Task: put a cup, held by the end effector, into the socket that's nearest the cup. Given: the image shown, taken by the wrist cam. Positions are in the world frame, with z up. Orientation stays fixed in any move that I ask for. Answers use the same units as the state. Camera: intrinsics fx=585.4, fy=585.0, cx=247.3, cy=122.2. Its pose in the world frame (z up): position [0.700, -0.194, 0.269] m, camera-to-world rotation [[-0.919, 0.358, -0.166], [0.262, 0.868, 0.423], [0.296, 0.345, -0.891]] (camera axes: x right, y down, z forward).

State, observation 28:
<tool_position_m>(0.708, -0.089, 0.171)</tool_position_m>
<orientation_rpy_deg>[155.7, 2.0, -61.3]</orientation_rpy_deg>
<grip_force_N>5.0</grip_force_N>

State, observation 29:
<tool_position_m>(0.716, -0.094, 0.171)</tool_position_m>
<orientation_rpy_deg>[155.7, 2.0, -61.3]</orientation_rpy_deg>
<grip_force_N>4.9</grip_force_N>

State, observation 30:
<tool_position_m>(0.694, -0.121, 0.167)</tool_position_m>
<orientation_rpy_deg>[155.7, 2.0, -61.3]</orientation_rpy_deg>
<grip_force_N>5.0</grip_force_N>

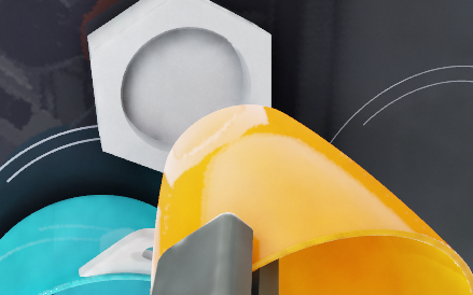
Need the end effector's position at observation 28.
(0.708, -0.089, 0.171)
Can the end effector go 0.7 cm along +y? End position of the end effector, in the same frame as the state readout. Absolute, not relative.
(0.694, -0.114, 0.167)
